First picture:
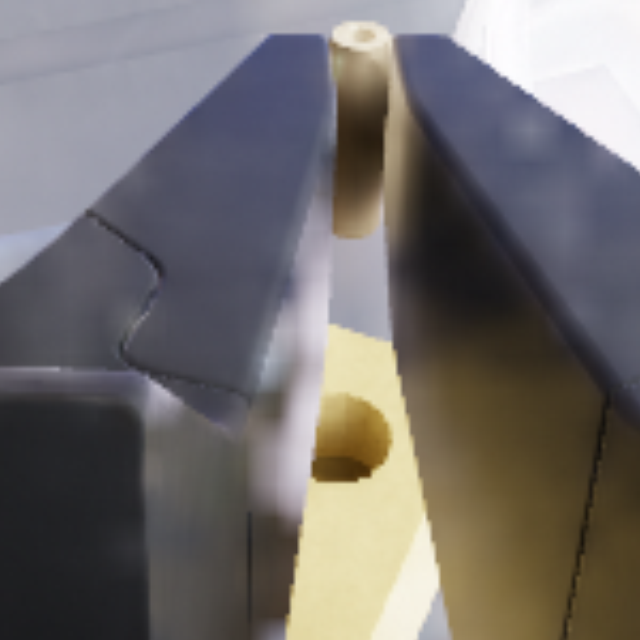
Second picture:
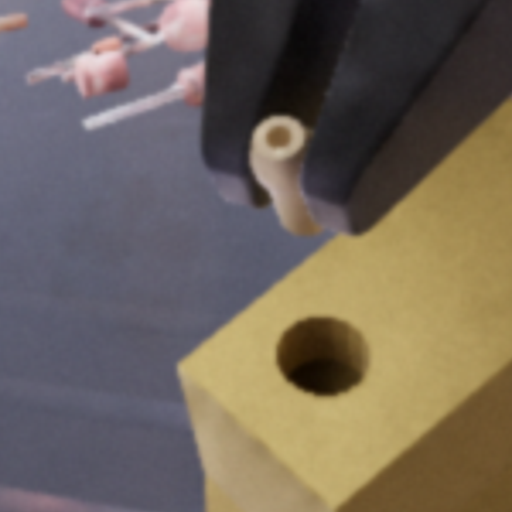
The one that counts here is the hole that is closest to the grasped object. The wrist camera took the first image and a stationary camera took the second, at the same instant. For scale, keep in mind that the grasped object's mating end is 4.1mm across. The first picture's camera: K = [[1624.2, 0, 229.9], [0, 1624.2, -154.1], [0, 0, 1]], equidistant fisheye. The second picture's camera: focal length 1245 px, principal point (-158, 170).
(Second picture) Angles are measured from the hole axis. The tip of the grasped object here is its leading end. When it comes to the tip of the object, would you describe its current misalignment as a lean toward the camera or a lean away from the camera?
Away
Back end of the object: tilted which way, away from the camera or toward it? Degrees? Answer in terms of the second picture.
Toward the camera, 10°
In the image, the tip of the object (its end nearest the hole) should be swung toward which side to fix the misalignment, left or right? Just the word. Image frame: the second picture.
left
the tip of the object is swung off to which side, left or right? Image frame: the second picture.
right
